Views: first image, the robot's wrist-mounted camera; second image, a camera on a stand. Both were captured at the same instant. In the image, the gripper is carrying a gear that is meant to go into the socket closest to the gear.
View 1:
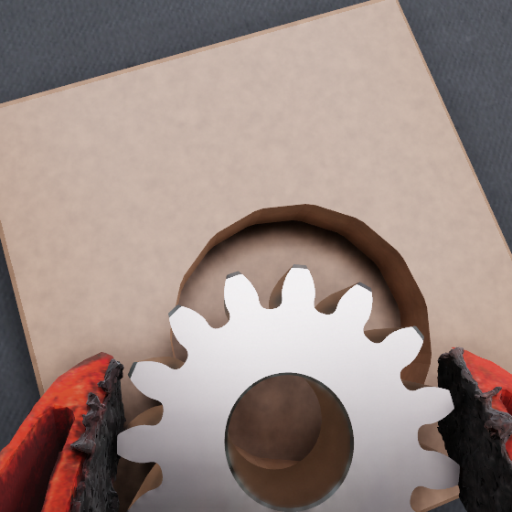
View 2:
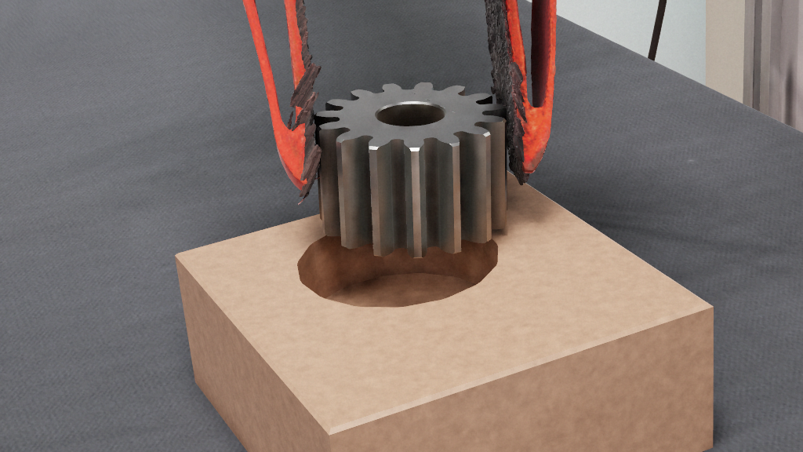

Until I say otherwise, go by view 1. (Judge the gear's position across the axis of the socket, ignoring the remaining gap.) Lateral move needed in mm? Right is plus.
5 mm
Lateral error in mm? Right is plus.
-5 mm
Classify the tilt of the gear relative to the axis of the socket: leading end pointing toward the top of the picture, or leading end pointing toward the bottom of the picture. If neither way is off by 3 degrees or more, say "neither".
neither
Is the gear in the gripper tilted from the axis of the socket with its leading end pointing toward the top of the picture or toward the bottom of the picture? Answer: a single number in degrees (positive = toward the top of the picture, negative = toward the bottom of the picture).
+0.9
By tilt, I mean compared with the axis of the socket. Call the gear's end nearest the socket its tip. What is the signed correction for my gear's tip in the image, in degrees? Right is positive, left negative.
-3.1°
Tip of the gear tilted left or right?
Right
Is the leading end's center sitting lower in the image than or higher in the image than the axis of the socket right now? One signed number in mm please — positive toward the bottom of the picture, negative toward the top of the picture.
+13
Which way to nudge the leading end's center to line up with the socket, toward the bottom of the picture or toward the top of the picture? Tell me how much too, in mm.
Up, 13 mm
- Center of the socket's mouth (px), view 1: (302, 332)
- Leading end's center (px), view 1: (273, 417)
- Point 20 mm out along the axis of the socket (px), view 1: (327, 328)
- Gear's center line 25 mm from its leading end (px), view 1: (289, 440)
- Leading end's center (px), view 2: (413, 218)
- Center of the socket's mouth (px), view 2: (397, 258)
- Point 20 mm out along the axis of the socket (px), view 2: (390, 175)
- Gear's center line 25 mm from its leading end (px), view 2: (410, 114)
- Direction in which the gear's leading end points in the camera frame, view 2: [0.03, 0.91, 0.41]
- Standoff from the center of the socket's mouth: 3 mm
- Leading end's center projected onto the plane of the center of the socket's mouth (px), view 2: (414, 230)
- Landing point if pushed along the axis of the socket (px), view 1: (271, 415)
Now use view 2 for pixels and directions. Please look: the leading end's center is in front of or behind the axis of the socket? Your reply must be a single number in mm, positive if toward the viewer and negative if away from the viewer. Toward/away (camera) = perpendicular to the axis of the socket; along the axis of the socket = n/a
-13
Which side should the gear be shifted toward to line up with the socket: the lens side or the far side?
the lens side
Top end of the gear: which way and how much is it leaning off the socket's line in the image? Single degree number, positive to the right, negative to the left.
3.0°
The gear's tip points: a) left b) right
a
